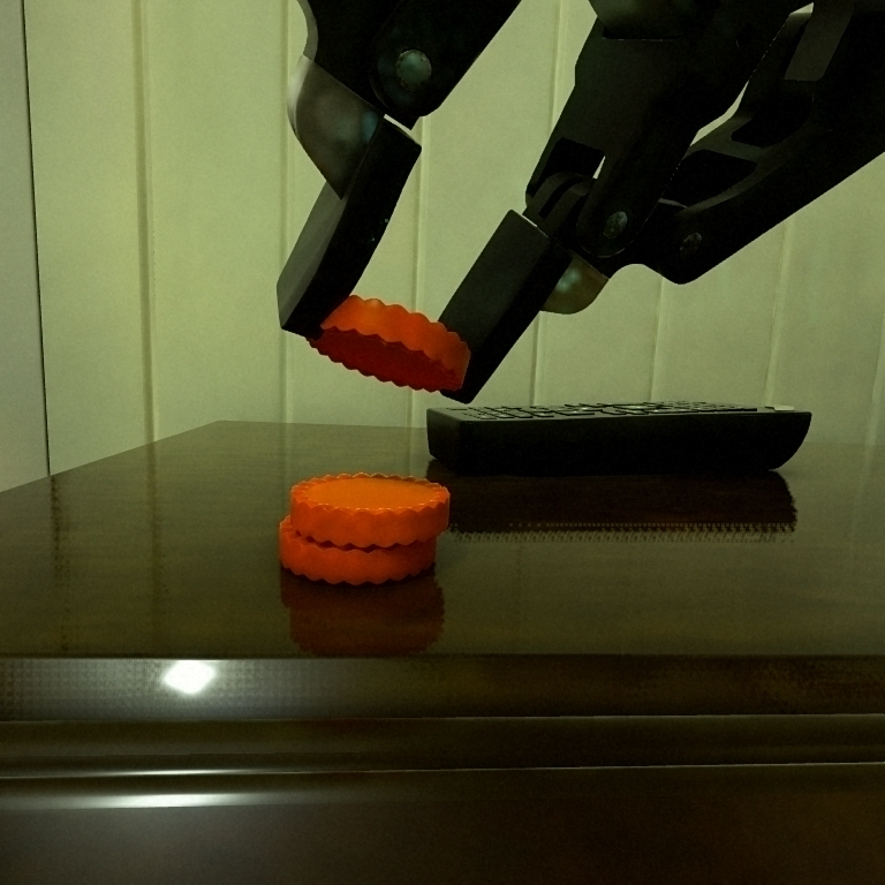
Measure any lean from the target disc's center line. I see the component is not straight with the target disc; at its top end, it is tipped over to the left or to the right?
It is tipped to the right.
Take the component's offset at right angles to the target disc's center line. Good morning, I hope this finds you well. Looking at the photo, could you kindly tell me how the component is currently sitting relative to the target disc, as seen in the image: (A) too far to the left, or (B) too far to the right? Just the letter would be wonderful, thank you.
B
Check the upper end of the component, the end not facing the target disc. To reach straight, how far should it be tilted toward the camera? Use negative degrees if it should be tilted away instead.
15°
